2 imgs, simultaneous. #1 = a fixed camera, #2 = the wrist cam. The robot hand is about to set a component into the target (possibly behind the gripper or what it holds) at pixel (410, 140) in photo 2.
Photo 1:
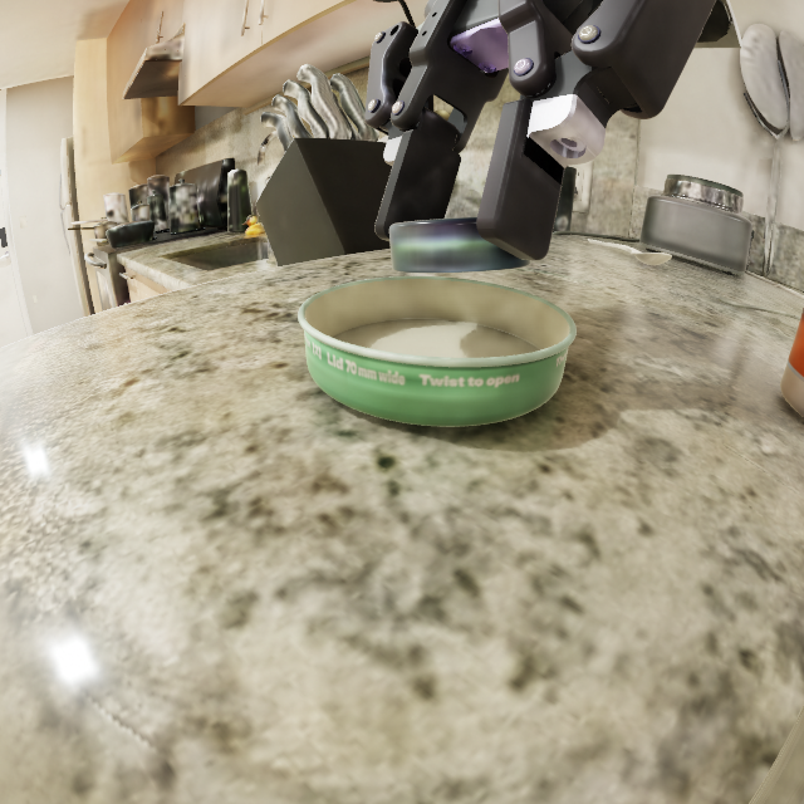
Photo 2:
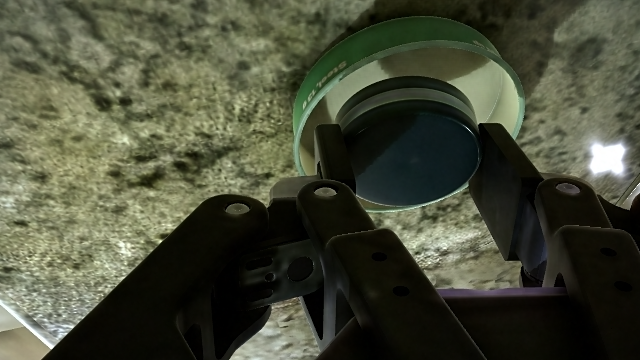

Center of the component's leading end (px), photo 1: (461, 265)
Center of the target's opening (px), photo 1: (438, 304)
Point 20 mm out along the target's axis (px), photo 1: (441, 229)
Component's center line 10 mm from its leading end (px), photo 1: (459, 231)
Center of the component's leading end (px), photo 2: (403, 128)
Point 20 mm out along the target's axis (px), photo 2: (427, 188)
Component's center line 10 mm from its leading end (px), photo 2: (406, 155)
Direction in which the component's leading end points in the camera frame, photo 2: [-0.01, -0.77, 0.64]
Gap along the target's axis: 8.6 mm
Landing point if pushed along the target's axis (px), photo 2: (396, 108)
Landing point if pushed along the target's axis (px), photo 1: (459, 293)
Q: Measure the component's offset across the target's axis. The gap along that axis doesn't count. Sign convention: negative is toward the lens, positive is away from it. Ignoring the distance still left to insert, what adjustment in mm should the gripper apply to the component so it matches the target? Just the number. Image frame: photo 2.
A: 15.3
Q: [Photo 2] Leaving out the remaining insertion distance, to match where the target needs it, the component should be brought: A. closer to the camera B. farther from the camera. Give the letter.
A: B
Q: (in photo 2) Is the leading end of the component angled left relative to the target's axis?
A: No
